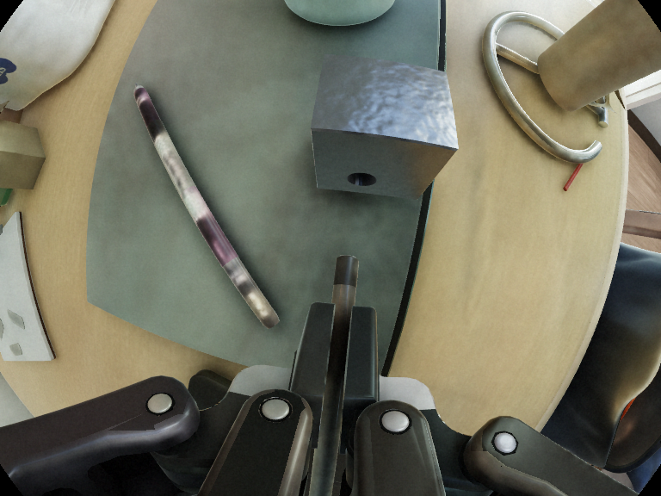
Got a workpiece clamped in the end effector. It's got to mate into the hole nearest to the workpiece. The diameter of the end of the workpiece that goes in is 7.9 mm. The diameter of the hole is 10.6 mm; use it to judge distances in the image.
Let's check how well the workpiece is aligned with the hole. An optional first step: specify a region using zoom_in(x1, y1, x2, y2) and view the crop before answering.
zoom_in(220, 80, 500, 360)
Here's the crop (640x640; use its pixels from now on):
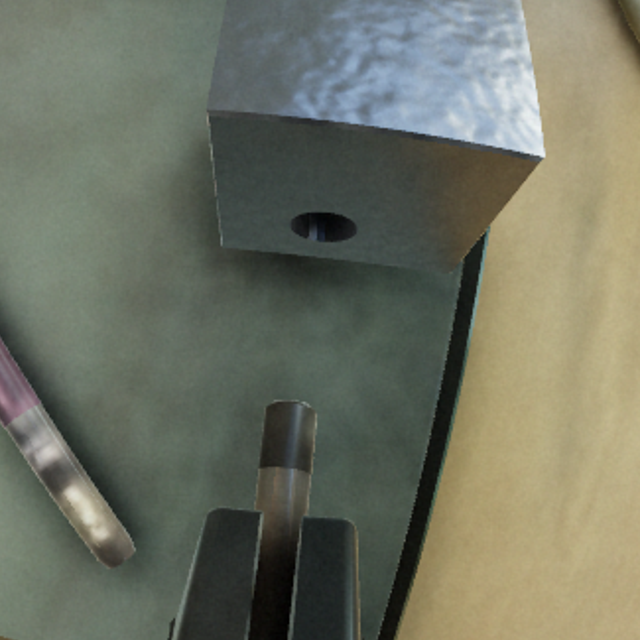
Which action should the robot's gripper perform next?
Swing the workpiece's back end 7 degrees away from the camera, pivoting on its leading end. Shift the workpiece 3 mm right and 4 mm toward the camera. Then slide it straight in.
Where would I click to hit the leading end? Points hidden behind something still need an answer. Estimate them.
x=291, y=405
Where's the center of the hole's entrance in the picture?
x=323, y=227
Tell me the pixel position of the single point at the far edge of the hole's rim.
x=322, y=241
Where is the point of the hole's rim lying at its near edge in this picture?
x=325, y=212
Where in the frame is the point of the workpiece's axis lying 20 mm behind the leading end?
x=277, y=538
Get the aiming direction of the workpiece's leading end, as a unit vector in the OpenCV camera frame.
[0.11, -0.94, 0.32]
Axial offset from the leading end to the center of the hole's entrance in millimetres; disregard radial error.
28 mm
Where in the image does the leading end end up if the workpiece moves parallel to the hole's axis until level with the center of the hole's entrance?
x=306, y=237
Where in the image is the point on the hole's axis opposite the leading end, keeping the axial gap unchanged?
x=309, y=402
